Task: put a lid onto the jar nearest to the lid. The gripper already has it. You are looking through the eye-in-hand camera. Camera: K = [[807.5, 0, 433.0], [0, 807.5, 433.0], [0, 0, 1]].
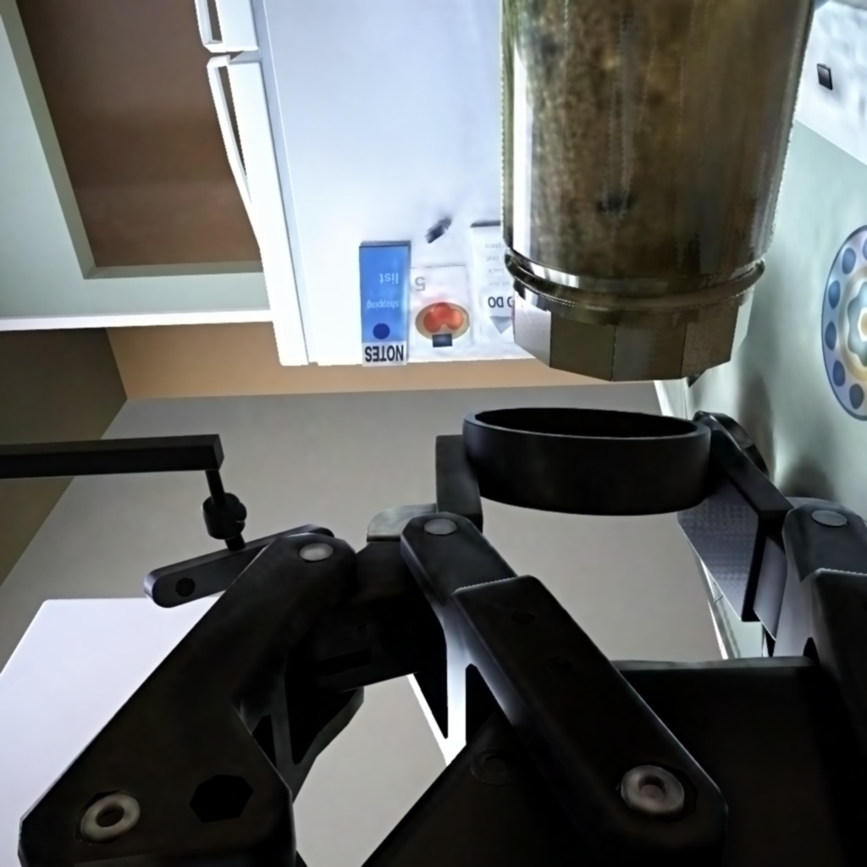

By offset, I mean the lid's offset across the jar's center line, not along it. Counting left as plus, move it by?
-6 mm

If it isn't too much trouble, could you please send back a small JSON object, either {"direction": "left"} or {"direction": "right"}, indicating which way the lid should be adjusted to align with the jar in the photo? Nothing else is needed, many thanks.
{"direction": "right"}

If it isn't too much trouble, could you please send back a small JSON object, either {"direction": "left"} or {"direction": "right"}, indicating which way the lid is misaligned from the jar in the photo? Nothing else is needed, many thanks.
{"direction": "left"}

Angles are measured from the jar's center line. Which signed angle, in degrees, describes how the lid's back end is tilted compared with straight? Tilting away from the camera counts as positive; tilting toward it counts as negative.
-25°

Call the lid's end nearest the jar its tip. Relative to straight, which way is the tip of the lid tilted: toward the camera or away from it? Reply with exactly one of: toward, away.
away

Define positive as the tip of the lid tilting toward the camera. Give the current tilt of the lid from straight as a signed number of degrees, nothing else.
-25
